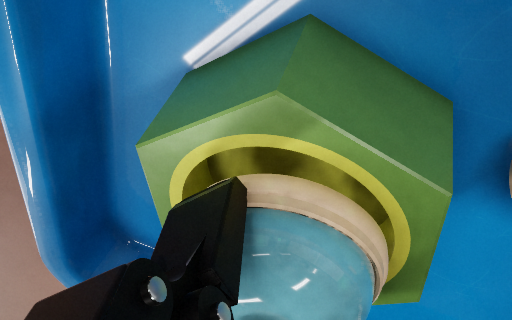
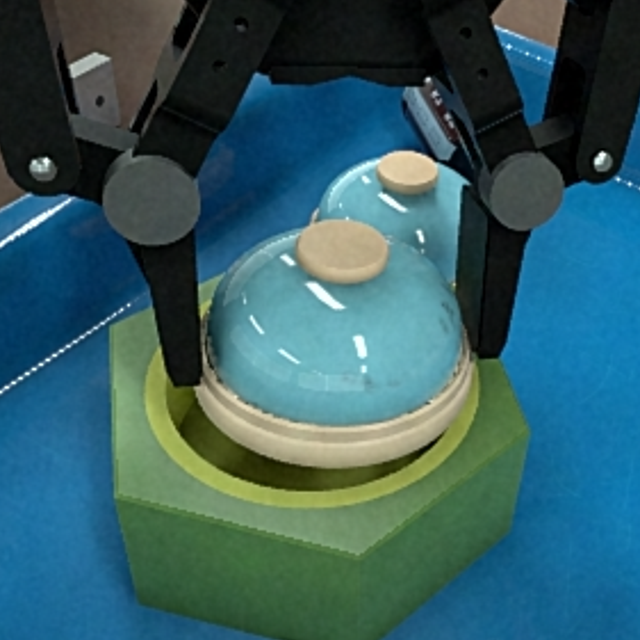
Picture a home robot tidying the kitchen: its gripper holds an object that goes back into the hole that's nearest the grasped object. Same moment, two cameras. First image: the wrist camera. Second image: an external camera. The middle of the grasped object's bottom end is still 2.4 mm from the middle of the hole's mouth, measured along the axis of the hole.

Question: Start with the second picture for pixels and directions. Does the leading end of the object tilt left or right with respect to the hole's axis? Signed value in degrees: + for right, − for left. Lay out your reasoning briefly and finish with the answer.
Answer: Leading end at (336, 371)
30 mm back along its center line: (341, 274)
If it were straight, that would be at (337, 279)
The difference has a component of 4.2 px right
At about 4.46 px/mm, that's 4.2 / 4.46 = 0.9 mm
Its back end leans asin(0.9 / 30) = 2° that way, so its leading end points left
Answer: -2
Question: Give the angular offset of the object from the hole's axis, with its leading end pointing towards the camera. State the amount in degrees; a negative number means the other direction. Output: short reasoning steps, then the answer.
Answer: If it were straight, the object would be seen about 44° from end-on
It's seen about 48° from end-on
Its back end leans 48 - 44 = 4° farther from the camera, so its leading end points closer to the camera
Answer: 4
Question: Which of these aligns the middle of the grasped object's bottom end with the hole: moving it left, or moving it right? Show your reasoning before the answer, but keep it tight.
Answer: Leading end at (336, 371), hole at (318, 376)
Gap along the axis ≈ 2.4 mm
Pushed straight in, it lands at (335, 378)
Its miss has a component of 17.2 px right
Scale that way ≈ 4.1 px/mm
Offset = 17.2 / 4.1 = 4.2 mm
Answer: left
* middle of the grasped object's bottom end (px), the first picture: (284, 242)
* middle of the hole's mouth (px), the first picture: (282, 228)
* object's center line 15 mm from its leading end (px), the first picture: (275, 281)
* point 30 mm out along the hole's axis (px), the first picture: (257, 308)
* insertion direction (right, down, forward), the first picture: [0.28, -0.67, 0.68]
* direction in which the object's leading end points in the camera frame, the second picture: [-0.19, 0.78, 0.60]
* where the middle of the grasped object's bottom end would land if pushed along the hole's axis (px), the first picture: (285, 236)
